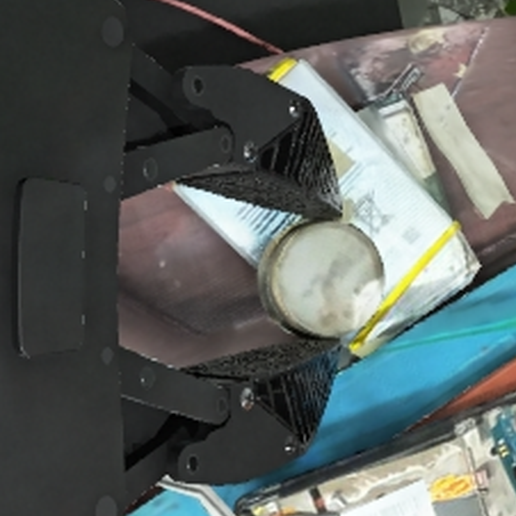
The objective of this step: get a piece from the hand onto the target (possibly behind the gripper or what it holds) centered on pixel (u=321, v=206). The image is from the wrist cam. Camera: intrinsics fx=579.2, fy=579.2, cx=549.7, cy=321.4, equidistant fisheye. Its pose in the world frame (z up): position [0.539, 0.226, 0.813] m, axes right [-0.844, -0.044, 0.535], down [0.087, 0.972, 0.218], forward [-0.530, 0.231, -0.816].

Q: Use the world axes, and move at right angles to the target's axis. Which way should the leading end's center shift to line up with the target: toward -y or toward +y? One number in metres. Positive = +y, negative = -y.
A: -0.0252
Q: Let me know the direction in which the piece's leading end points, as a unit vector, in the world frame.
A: [0.13, 0.15, -0.98]
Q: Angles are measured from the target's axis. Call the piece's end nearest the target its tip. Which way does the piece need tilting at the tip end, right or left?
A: Right
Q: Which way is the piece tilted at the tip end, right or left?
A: Left
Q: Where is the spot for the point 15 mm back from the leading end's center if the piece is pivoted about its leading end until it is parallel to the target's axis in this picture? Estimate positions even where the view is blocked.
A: (321, 285)
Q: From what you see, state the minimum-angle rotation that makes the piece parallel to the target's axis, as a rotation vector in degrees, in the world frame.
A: [-8, 7, 0]
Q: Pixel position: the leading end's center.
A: (314, 279)
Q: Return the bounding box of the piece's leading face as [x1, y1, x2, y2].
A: [257, 219, 368, 338]
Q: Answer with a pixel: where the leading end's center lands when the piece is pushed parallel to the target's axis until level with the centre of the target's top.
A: (309, 274)
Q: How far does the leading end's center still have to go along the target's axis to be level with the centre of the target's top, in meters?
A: Can't tell exactly from nearly end-on: roughly 0.0000 to 0.0150 m. A side view would help.
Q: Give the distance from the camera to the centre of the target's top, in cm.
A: 22.1 cm
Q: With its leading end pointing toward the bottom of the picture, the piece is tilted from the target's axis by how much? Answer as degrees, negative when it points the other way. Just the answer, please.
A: +8
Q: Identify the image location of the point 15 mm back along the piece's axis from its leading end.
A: (326, 278)
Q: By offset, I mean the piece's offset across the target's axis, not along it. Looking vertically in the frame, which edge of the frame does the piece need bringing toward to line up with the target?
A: The top edge
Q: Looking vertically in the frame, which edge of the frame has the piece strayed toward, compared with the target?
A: The bottom edge
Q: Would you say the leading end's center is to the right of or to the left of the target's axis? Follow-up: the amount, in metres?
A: 0.0064 m left
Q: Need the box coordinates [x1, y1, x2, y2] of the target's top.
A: [170, 55, 458, 351]
